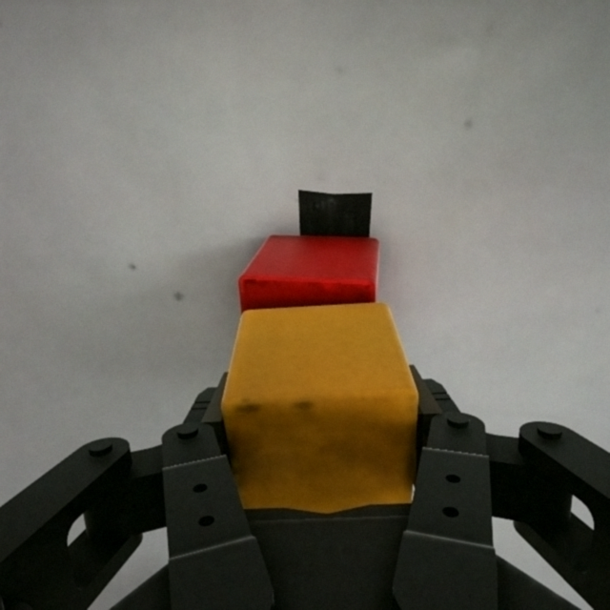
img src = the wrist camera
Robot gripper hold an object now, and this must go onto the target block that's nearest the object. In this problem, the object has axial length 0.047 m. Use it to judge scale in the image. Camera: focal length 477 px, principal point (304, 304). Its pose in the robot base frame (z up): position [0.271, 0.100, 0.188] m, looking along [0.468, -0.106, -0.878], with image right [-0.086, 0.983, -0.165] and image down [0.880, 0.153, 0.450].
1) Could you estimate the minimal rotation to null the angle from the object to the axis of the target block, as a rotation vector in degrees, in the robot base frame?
[10, 0, 0]

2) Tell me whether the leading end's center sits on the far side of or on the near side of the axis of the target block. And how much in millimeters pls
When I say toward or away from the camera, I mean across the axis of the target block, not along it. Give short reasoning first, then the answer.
Leading end at (318, 364), target block at (305, 342)
Gap along the axis ≈ 5.7 mm
Pushed straight on, it lands at (320, 355)
Its miss has a component of 7.9 px to the far side
Scale that way ≈ 2.38 px/mm
Offset = 7.9 / 2.38 = 3.3 mm
So: far side, 3.3 mm

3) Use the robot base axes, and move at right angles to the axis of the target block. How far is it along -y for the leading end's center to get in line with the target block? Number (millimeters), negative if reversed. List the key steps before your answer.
Move right ≈ -6.1 mm, along [0.14, 0.99, 0.00]
Move to the far side ≈ -3.3 mm, along [0.99, -0.14, 0.00]
y: -6.1 × 0.99 + -3.3 × -0.14 = -5.6 mm
So: 5.6

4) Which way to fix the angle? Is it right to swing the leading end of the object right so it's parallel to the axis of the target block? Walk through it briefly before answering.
Leading end at (318, 364)
30 mm back along its center line: (321, 424)
If it were straight, that would be at (303, 422)
The difference has a component of 17.8 px right
At about 3.48 px/mm, that's 17.8 / 3.48 = 5.1 mm
Its tail end leans asin(5.1 / 30) = 10° that way, so its leading end points left
So: yes

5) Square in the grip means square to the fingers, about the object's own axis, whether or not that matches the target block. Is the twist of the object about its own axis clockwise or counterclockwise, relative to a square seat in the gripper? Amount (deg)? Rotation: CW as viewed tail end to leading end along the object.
counterclockwise, 1°

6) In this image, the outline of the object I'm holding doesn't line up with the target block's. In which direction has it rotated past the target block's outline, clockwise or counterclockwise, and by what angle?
Counterclockwise, 2°.

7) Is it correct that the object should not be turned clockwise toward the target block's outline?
No
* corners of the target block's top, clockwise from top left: (236, 278), (374, 284), (369, 401), (247, 391)
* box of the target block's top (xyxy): [236, 278, 374, 401]
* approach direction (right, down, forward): [0.16, -0.45, 0.88]
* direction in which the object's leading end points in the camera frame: [-0.01, -0.47, 0.88]
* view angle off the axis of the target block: 33°
